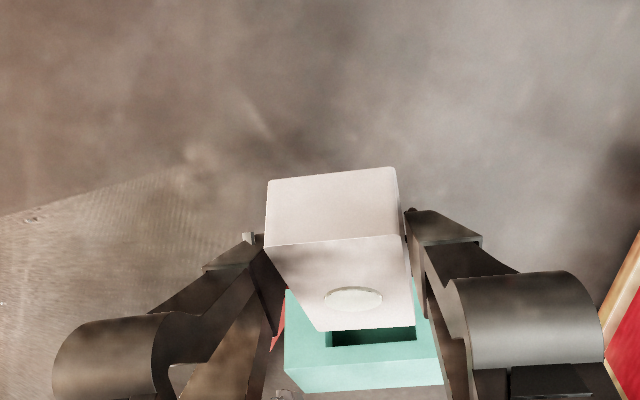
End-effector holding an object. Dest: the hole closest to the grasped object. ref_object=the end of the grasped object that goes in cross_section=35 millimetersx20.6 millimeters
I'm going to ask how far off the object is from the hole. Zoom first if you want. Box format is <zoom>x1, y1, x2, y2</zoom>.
<zoom>300, 150, 550, 400</zoom>
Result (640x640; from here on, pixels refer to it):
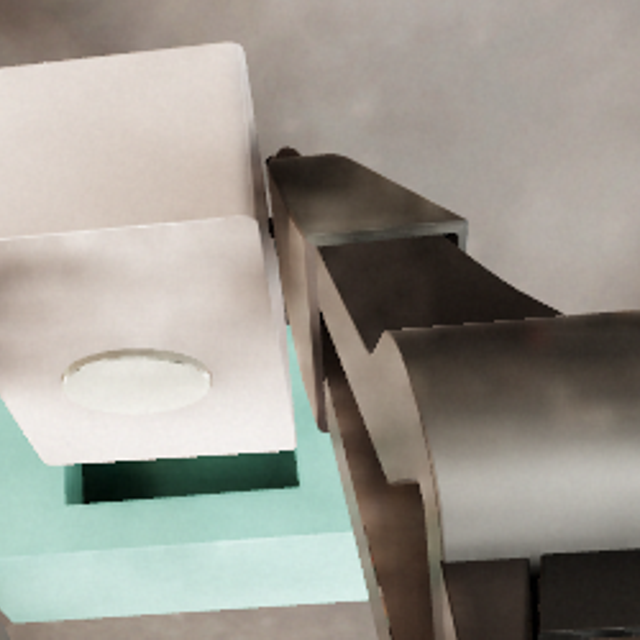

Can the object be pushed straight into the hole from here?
No. Move the object 0.6 mm to the left and 2.2 mm away from the viewer. Then guide it straight in.

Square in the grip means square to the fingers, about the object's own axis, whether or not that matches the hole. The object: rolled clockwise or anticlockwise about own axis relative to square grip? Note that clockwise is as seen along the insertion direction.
Clockwise
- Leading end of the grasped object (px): x=166, y=387
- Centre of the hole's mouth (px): x=176, y=429
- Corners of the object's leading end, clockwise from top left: x=46, y=329, x=284, y=310, x=297, y=450, x=45, y=466
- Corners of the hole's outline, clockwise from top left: x=62, y=375, x=284, y=354, x=299, y=487, x=65, y=505
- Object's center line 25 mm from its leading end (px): x=139, y=315
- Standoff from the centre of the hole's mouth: 22.1 mm
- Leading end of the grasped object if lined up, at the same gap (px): x=157, y=375
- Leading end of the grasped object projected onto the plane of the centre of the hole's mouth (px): x=184, y=440
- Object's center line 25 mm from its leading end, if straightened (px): x=141, y=313
